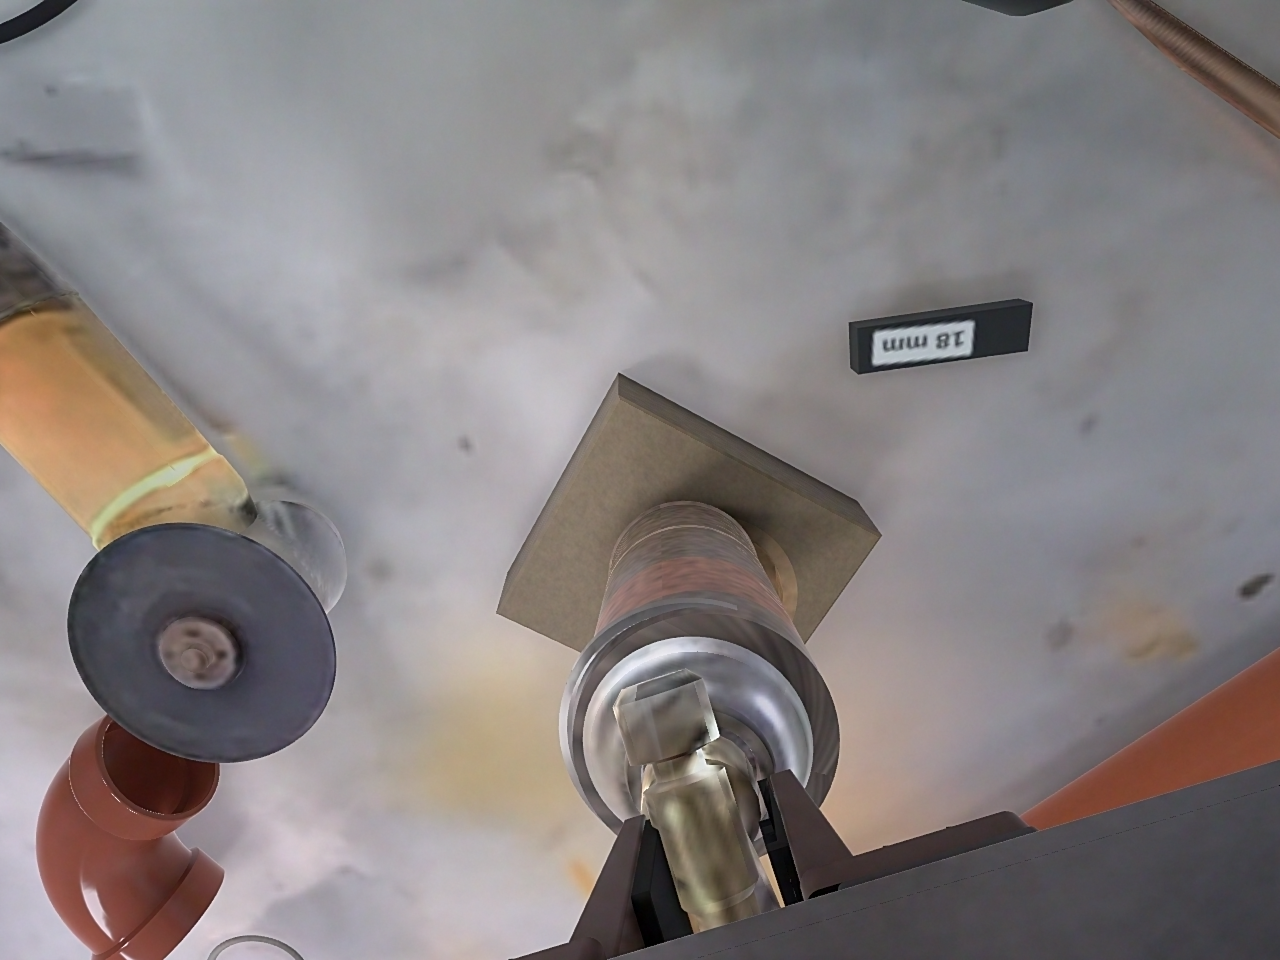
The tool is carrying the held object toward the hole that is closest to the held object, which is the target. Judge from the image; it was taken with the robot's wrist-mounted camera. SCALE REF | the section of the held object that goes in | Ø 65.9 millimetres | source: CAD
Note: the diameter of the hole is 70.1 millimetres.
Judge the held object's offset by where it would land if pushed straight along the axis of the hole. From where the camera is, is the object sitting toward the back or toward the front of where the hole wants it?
front
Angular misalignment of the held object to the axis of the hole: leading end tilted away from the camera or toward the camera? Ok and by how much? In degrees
Away, 13.0 deg
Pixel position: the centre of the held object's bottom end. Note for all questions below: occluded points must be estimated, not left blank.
(683, 574)
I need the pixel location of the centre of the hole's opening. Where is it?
(705, 599)
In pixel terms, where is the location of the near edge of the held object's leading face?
(670, 501)
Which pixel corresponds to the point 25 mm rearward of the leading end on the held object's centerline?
(685, 589)
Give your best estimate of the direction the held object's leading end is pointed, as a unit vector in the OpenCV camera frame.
[0.02, -0.13, 0.99]
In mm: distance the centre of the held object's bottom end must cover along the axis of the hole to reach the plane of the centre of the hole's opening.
6.9 mm
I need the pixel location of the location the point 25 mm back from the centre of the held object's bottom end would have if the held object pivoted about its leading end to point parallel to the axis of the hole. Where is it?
(688, 602)
